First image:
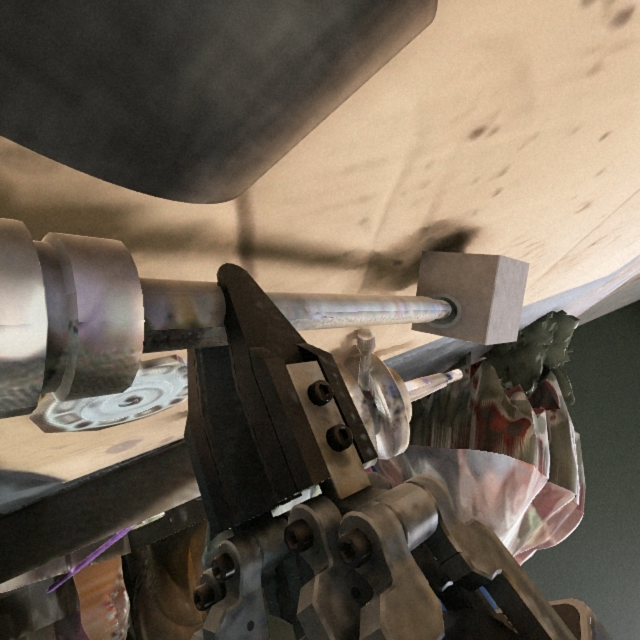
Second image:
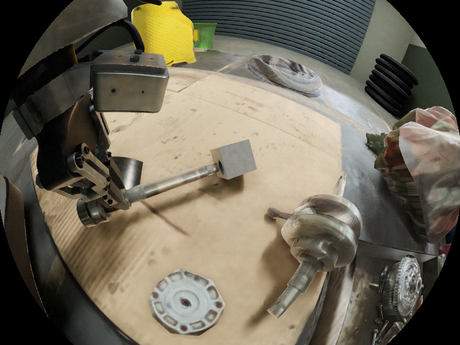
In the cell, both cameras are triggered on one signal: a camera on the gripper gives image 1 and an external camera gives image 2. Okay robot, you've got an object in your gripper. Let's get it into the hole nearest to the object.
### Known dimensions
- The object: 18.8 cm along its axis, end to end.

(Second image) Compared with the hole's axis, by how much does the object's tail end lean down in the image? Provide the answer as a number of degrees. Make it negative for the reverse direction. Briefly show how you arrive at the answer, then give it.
Leading end at x=217, y=167
50 mm back along its center line: x=179, y=179
If it were straight, that would be at x=179, y=179
The difference has a component of 0.6 px up in the image
At about 0.85 px/mm, that's 0.6 / 0.85 = 0.7 mm
Its tail end leans asin(0.7 / 50) = 1° that way, so its leading end points down in the image
Answer: -1
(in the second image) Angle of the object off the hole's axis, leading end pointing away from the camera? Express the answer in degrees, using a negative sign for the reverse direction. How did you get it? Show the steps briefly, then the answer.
If it were straight, the object would be seen about 74° from end-on
It's seen about 73° from end-on
Its tail end leans 74 - 73 = 1° towards the camera, so its leading end points away from the camera
Answer: 1
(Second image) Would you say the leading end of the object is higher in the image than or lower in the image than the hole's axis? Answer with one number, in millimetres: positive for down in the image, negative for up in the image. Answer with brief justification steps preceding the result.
Leading end at x=217, y=167, hole at x=221, y=167
Gap along the axis ≈ 3.6 mm
Pushed straight in, it lands at x=220, y=166
Its miss has a component of 1.4 px up in the image
Scale that way ≈ 0.8 px/mm
Offset = 1.4 / 0.8 = 1.7 mm
Answer: -1.7
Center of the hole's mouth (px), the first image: x=439, y=310
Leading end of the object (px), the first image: x=439, y=309
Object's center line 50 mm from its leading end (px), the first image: x=381, y=310
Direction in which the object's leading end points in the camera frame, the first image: [0.68, -0.03, 0.74]
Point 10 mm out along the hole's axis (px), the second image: x=213, y=170
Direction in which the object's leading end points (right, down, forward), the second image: [0.89, -0.29, 0.35]
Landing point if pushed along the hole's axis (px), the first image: x=442, y=309
